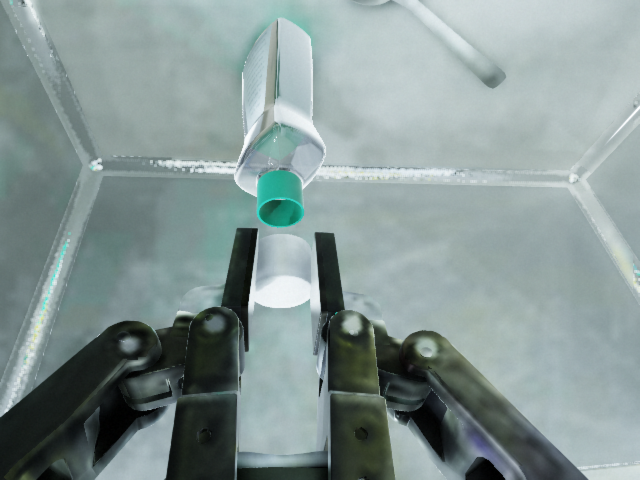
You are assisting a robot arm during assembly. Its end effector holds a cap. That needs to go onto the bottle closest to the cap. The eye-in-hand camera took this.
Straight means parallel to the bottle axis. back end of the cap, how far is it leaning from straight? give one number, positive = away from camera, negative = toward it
-3°

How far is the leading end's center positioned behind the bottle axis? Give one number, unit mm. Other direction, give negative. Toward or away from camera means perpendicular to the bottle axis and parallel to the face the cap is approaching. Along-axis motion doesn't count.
-3

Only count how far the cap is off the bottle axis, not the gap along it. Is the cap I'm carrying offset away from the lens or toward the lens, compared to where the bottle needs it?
It's offset toward the lens.

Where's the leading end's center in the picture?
(281, 252)

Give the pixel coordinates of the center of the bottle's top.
(280, 213)

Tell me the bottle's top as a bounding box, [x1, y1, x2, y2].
[257, 197, 304, 227]

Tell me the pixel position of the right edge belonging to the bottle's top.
(304, 212)

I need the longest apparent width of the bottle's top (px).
47 px

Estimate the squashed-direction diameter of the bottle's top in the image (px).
30 px

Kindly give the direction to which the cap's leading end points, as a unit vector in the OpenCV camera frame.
[-0.08, -0.78, 0.62]

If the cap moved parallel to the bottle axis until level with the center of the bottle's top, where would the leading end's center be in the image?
(279, 208)

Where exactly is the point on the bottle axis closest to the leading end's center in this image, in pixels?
(282, 256)
